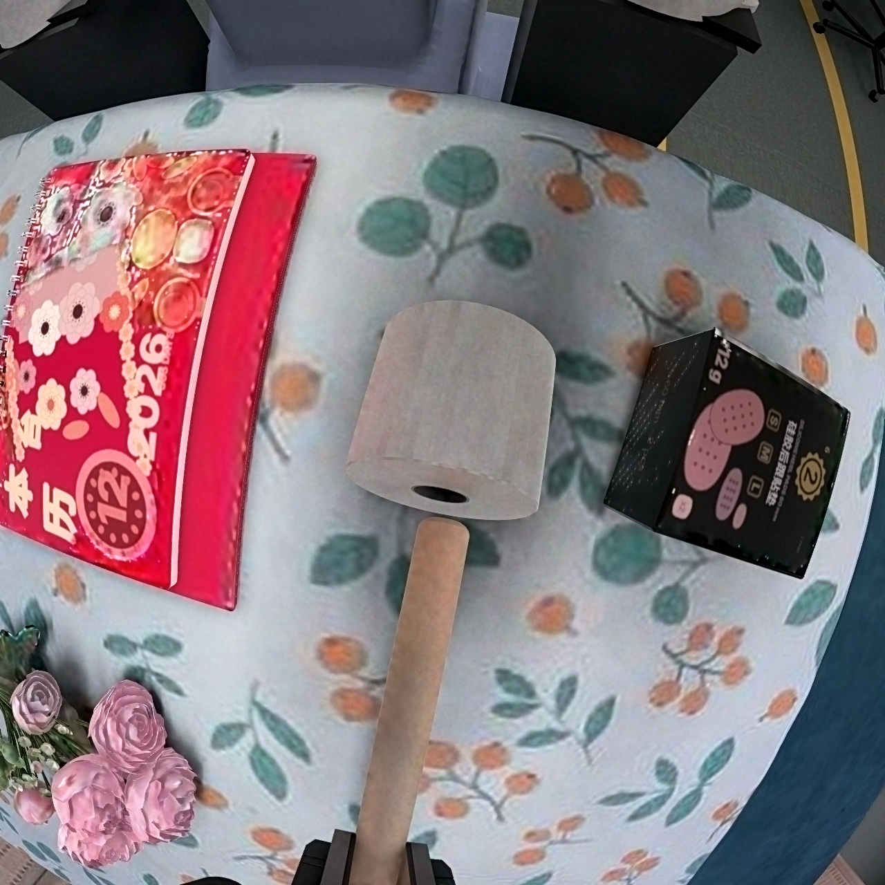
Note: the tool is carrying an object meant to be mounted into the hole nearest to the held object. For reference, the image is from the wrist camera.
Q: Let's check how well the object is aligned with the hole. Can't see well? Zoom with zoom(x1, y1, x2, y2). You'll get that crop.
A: zoom(320, 440, 590, 710)
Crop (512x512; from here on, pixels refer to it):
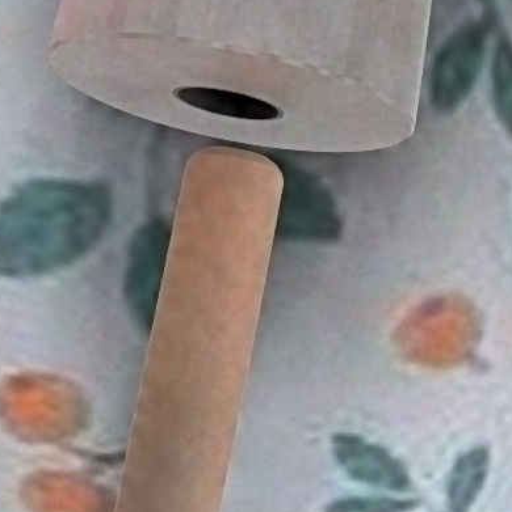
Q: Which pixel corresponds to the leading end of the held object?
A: (239, 149)
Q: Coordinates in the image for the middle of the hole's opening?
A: (227, 104)
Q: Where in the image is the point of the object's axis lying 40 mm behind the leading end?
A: (190, 400)
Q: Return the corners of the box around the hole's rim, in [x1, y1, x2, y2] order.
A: [177, 87, 278, 119]
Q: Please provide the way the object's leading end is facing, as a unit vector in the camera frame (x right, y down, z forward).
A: [0.19, -0.92, 0.34]
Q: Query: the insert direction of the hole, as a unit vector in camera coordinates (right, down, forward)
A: [0.20, -0.92, 0.34]
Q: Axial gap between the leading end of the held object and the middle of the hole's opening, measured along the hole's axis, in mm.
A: 7 mm
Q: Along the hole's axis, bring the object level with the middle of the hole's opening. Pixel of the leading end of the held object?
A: (248, 104)
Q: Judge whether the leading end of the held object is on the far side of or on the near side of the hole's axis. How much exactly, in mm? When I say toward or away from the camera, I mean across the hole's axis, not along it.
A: Near side, 3 mm
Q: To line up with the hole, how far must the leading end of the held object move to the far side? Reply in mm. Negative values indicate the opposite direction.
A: 3
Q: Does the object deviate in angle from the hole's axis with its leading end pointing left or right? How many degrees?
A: Left, 1°
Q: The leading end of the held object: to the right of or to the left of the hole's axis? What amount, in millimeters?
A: Right, 3 mm
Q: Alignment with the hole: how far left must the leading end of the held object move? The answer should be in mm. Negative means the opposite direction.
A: 3
